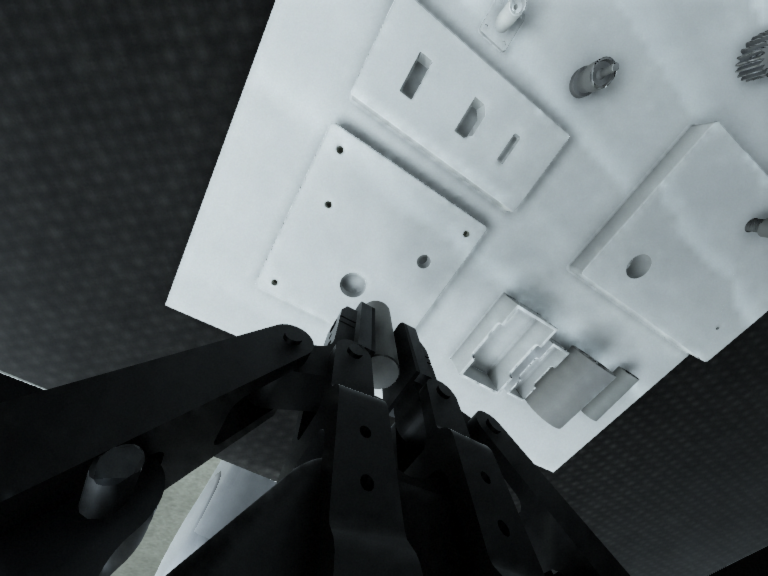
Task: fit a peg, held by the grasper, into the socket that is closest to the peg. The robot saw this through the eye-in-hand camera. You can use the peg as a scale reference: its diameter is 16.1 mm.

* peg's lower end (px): (375, 313)
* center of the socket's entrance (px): (353, 285)
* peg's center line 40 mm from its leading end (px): (377, 357)
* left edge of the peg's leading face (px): (360, 313)
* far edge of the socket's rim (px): (352, 297)
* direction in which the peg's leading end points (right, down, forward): [-0.06, -0.36, 0.93]
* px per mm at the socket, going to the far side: 1.4
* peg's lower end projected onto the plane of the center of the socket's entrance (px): (373, 289)

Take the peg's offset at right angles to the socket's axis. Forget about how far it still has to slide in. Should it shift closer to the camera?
Yes

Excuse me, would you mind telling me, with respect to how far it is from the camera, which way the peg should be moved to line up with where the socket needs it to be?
Nearer the camera

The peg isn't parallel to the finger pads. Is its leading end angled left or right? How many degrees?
0 degrees
